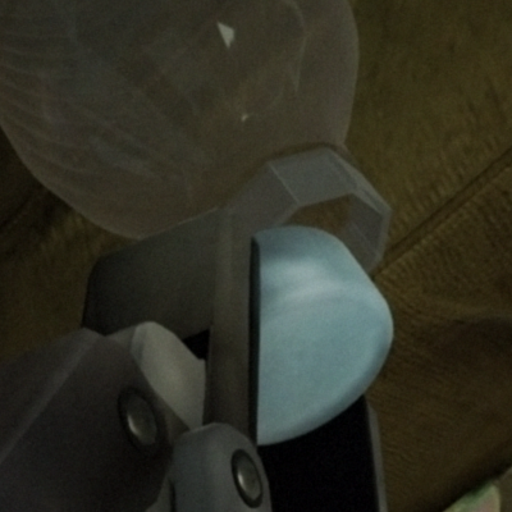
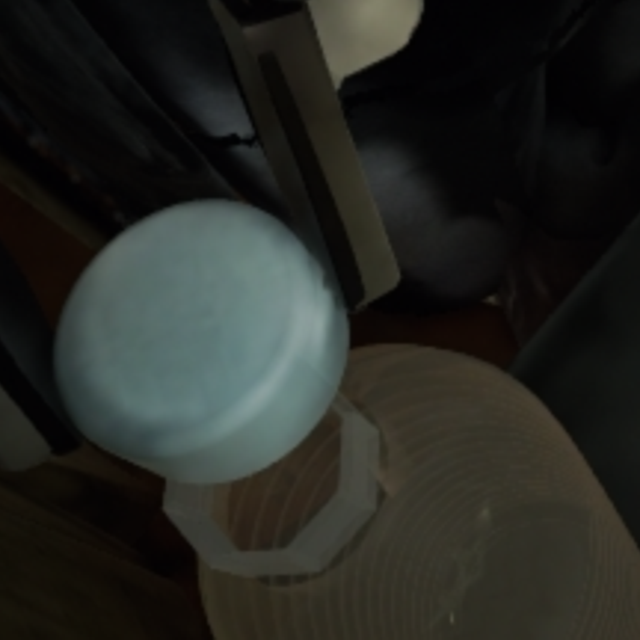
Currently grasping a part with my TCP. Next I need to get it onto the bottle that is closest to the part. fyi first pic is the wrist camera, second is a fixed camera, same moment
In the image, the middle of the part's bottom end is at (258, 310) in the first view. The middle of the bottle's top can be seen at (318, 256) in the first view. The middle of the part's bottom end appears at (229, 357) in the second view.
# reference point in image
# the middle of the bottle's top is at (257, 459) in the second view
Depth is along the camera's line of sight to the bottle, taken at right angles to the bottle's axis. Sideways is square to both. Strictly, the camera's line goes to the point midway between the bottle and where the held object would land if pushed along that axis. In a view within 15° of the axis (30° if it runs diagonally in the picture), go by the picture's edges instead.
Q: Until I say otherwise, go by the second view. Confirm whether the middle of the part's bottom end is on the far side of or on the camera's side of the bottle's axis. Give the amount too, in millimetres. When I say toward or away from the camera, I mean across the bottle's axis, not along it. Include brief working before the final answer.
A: The second view: leading end at (229, 357), bottle at (257, 459)
The first view: leading end at (258, 310), bottle at (318, 256)
Let g be the gap along the axis, d the offset away from the second view's camera, and s the offset downward in the second view
s ≈ -7.8 mm
In the second view it looks 9.1 mm out along the axis: 0.49 g + 0.87 d + 0.06 s = 9.1
In the first view it looks 1.1 mm out along the axis: 0.77 g + 0.27 d + 0.57 s = 1.1
Solving: g = 4.2 mm, d = 8.6 mm
So: far side, 8.6 mm
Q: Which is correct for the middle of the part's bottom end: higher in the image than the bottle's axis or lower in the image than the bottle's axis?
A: higher
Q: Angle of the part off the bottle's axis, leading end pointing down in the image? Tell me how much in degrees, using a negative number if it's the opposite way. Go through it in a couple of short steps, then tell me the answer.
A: Leading end at (229, 357)
10 mm back along its center line: (188, 325)
If it were straight, that would be at (187, 326)
The difference has a component of 1.2 px up in the image
At about 9.51 px/mm, that's 1.2 / 9.51 = 0.1 mm
Its tail end leans asin(0.1 / 10) = 1° that way, so its leading end points down in the image
So: +1
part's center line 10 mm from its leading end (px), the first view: (288, 359)
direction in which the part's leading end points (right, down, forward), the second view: [0.20, 0.47, 0.86]
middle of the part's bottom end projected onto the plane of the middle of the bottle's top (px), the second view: (244, 368)
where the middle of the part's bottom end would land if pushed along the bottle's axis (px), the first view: (245, 291)
